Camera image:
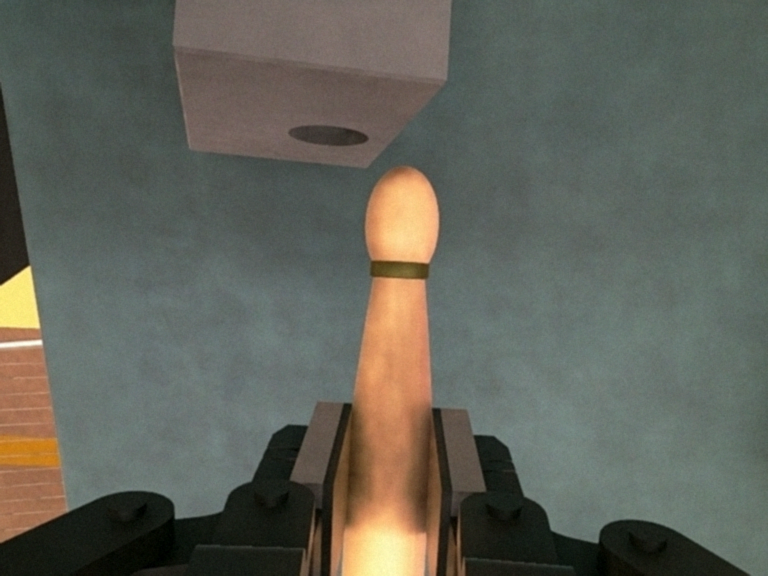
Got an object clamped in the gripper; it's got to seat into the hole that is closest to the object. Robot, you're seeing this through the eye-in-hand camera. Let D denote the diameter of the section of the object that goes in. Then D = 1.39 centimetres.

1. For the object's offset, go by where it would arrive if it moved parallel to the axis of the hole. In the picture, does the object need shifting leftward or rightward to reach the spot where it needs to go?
It needs shifting leftward.

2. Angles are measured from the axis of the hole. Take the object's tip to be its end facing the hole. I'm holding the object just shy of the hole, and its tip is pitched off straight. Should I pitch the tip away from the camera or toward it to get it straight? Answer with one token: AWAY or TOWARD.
AWAY

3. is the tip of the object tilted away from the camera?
no

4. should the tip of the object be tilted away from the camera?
yes

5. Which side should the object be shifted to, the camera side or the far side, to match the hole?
The far side, 14.7 mm.

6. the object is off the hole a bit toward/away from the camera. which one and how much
toward, 14.7 mm

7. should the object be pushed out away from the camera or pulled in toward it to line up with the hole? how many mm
pushed out away from the camera, 14.7 mm
